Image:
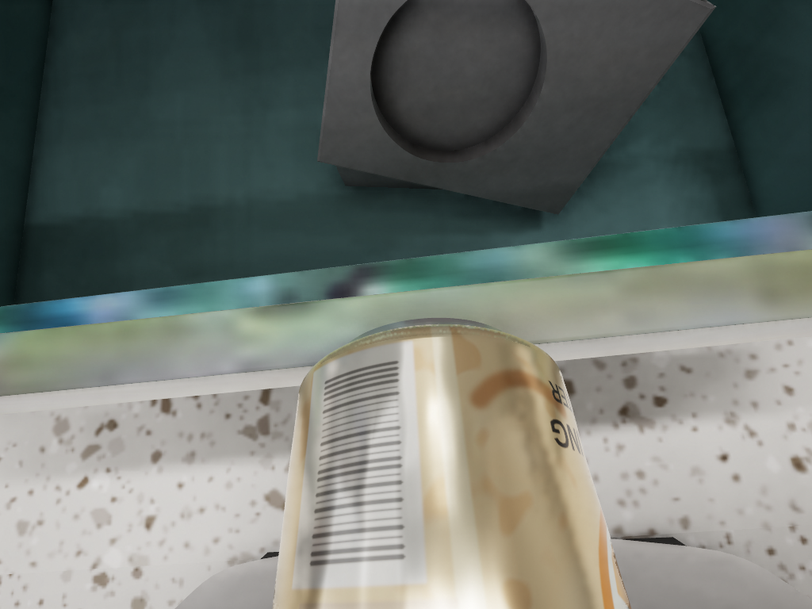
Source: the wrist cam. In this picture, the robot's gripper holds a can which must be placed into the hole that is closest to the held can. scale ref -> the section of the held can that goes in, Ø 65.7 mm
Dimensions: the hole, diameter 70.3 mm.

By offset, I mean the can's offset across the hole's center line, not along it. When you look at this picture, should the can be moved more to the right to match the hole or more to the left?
right
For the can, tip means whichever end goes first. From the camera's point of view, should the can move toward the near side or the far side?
Toward the near side.
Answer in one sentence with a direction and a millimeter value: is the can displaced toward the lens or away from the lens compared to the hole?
It is displaced 17.1 mm away from the lens.
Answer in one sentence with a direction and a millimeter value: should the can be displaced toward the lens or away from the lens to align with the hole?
It should be displaced 17.1 mm toward the lens.
